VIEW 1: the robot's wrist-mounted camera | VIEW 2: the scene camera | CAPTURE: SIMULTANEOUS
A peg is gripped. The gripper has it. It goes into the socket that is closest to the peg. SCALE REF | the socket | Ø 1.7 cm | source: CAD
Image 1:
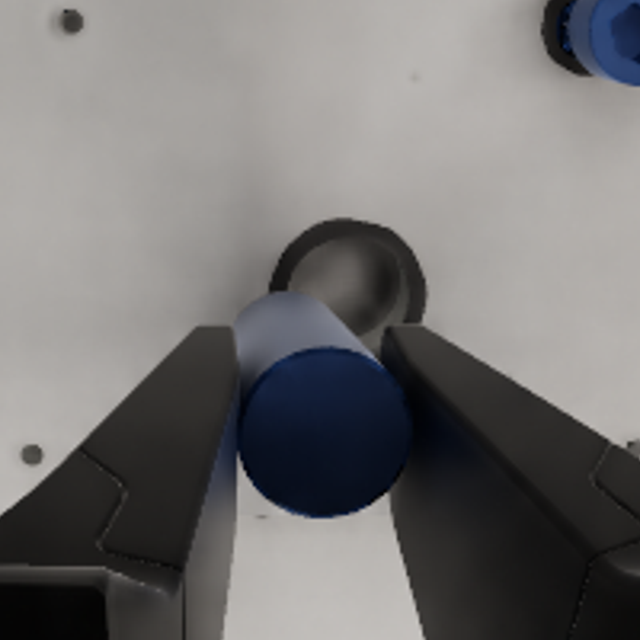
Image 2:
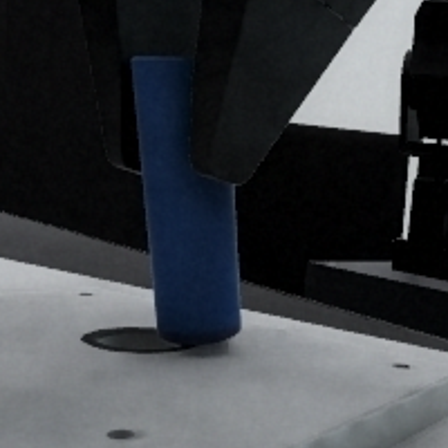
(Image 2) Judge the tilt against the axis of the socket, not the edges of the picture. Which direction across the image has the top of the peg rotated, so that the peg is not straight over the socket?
Left
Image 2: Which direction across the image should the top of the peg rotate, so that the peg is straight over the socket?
Right
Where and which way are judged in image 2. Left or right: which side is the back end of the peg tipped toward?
Left
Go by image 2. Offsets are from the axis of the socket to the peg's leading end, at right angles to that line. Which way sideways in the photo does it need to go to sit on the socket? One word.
left
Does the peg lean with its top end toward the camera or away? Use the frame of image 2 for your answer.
toward
